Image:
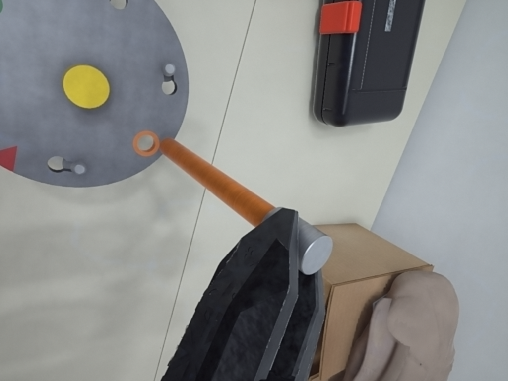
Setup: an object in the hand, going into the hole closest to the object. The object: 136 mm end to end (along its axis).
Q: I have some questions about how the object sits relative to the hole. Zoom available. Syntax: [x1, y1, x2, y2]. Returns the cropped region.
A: [90, 90, 190, 190]
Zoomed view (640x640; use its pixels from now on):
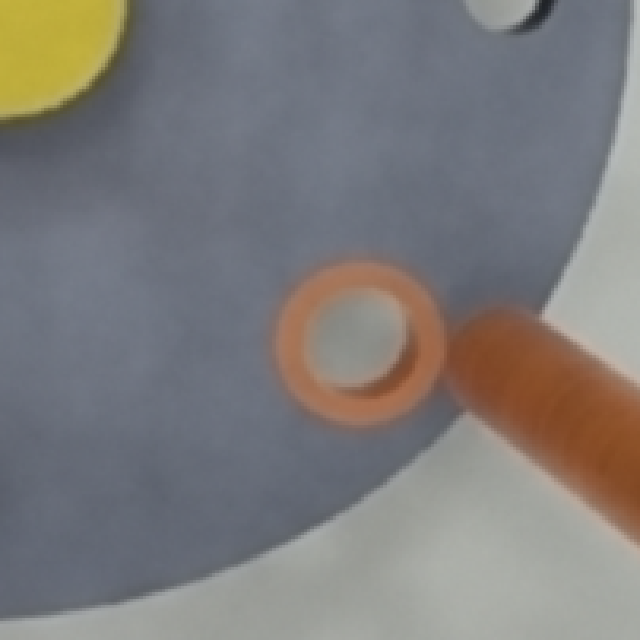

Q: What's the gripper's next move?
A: Swing the object's rear end 5° left and 4° up in the image, pivoting on its leading end. Move the object 8.0 mm left and 3.0 mm down in the image. Then push it straight in.
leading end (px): (487, 352)
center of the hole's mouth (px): (362, 344)
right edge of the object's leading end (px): (532, 344)
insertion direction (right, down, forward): [-0.52, -0.35, 0.78]
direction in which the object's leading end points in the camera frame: [-0.60, -0.39, 0.70]
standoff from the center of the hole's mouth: 20.9 mm
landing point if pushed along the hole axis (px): (431, 307)
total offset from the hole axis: 8.5 mm
